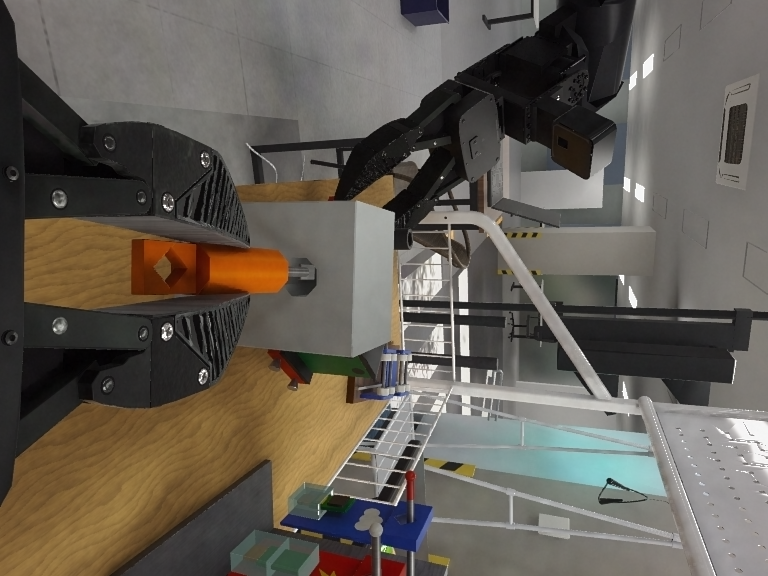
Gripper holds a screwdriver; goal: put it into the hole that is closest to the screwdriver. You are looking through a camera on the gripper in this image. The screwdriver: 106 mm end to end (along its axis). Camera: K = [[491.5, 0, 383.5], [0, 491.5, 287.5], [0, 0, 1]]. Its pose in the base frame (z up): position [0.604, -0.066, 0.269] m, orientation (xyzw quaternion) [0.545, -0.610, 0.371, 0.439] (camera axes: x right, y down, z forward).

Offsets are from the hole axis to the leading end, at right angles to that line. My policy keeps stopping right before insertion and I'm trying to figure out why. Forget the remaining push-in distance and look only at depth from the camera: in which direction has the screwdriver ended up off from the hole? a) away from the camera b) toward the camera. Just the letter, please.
b
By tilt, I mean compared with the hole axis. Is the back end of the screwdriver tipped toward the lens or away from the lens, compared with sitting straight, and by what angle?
Away from the lens, 4°
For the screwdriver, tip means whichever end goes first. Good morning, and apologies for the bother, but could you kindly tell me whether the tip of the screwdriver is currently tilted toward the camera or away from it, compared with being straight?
Toward
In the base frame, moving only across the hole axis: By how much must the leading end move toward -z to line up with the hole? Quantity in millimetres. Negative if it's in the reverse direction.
11.6
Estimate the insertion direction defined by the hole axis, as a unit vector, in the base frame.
[-0.09, -1.00, 0.00]
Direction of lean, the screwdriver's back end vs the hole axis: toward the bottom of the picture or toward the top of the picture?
up
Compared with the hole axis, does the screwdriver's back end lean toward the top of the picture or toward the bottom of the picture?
up
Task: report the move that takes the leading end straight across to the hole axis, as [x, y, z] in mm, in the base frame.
[-2.8, 0.2, -11.6]
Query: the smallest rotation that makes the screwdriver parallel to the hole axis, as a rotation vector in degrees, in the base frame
[4, 0, 2]
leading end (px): [313, 272]
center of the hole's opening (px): [299, 277]
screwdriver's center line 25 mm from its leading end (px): [285, 271]
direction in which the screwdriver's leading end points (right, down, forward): [0.41, -0.01, 0.91]
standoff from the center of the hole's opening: 5.2 mm
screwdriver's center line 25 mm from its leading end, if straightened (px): [288, 272]
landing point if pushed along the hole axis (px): [318, 272]
